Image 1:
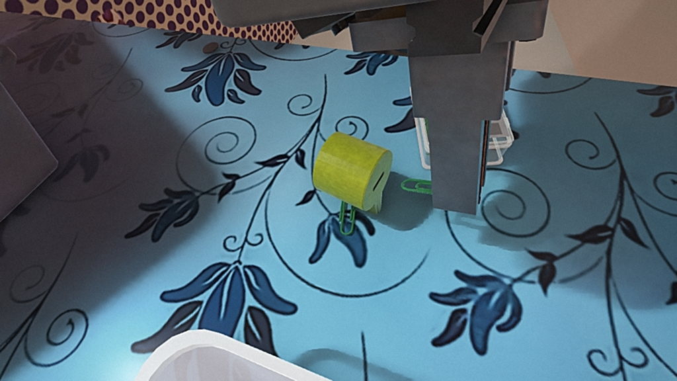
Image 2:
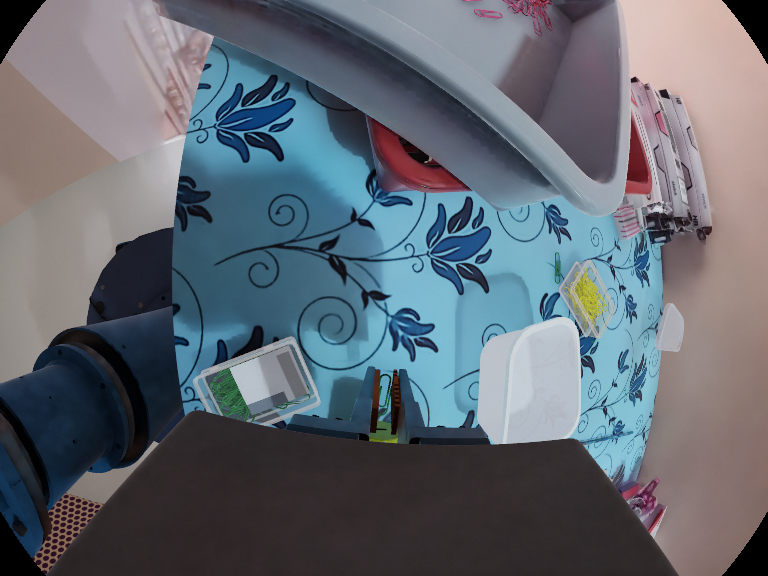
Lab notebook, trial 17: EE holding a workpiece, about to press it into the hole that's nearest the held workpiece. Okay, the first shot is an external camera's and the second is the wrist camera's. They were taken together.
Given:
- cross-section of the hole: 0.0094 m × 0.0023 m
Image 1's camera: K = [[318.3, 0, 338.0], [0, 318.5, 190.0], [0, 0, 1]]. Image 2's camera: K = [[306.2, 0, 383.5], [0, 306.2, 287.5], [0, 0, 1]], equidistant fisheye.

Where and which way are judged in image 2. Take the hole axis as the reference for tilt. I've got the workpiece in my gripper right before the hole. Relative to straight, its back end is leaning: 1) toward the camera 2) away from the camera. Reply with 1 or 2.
1
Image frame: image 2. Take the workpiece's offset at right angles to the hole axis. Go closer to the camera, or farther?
Farther.
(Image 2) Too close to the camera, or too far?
Too close.
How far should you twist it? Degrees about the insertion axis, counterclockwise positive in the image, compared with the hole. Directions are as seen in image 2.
+17
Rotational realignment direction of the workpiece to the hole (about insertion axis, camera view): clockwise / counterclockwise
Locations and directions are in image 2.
counterclockwise
